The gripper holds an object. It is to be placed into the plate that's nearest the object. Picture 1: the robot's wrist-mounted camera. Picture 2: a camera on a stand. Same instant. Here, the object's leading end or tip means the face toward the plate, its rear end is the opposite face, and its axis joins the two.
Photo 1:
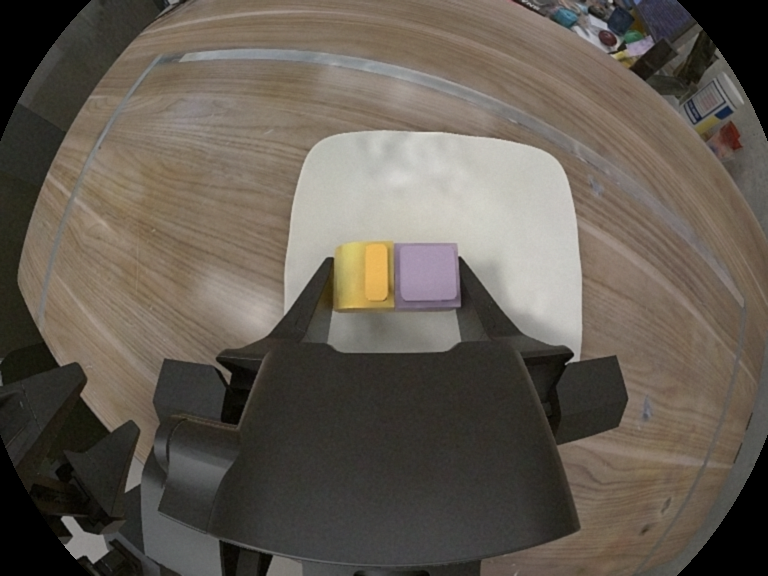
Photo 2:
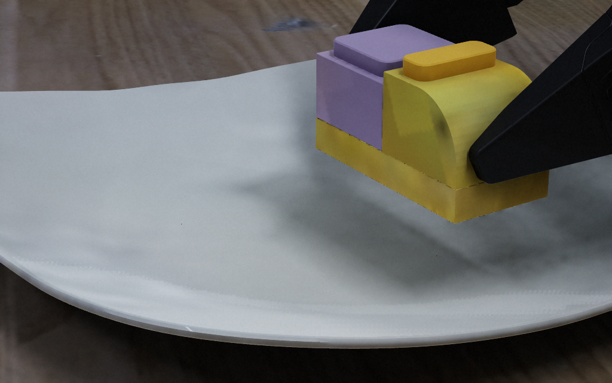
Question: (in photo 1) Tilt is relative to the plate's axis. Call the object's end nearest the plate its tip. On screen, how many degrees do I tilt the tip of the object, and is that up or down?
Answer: 4°, up
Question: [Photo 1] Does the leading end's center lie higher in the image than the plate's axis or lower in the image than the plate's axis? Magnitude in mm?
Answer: 9 mm lower
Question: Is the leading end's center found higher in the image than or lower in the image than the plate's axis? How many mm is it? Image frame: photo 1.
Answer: 9 mm lower
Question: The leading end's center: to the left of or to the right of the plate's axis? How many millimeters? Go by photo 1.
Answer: 35 mm left
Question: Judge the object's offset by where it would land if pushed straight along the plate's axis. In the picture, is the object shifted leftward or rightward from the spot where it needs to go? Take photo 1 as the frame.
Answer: It's shifted leftward.
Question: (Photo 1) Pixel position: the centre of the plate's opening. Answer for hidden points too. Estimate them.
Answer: (447, 272)
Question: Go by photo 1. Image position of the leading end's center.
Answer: (393, 285)
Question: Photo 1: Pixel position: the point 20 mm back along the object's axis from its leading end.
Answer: (394, 278)
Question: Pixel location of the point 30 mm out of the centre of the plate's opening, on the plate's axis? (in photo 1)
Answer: (458, 264)
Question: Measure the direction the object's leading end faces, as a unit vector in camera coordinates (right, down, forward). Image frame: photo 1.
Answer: [0.03, 0.16, 0.99]
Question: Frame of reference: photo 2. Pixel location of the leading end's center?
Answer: (427, 171)
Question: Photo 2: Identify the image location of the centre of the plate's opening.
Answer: (327, 184)
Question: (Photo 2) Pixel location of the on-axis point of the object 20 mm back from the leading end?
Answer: (429, 104)
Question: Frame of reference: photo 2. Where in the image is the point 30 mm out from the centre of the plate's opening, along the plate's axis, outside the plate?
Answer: (333, 86)
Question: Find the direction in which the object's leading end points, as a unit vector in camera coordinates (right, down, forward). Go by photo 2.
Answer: [0.00, 0.92, 0.39]
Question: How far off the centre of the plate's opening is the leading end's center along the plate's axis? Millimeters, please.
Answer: 14 mm
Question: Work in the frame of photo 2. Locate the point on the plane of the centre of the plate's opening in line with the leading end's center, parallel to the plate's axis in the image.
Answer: (423, 217)
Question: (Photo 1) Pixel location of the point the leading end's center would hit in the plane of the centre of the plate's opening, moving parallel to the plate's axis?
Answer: (393, 287)
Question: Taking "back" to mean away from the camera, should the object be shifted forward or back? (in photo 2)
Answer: back
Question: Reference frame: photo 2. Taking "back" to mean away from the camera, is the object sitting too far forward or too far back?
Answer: too far forward
